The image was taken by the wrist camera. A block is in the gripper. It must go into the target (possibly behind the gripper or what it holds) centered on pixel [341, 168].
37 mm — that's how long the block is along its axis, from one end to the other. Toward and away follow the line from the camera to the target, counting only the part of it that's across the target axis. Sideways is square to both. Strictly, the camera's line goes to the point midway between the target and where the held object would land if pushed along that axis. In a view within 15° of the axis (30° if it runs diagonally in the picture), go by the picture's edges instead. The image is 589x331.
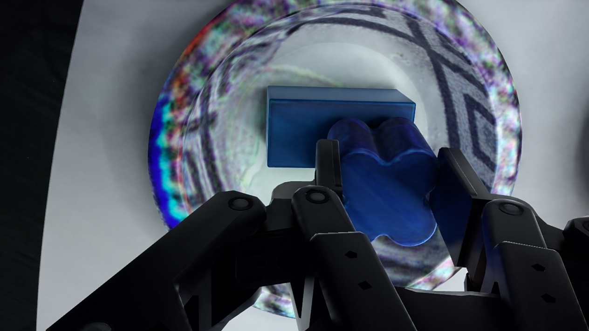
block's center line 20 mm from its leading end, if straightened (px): (384, 178)
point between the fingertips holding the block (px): (383, 167)
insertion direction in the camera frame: [-0.07, -0.34, 0.94]
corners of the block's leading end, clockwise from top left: (326, 117), (420, 115), (414, 200), (327, 202)
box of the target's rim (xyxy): [181, 3, 495, 301]
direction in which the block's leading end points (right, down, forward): [0.03, -0.38, 0.92]
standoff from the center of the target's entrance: 2.7 mm

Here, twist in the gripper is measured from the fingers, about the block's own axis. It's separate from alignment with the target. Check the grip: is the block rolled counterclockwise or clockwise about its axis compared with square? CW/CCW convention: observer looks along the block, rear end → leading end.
counterclockwise
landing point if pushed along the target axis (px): (370, 158)
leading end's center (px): (372, 160)
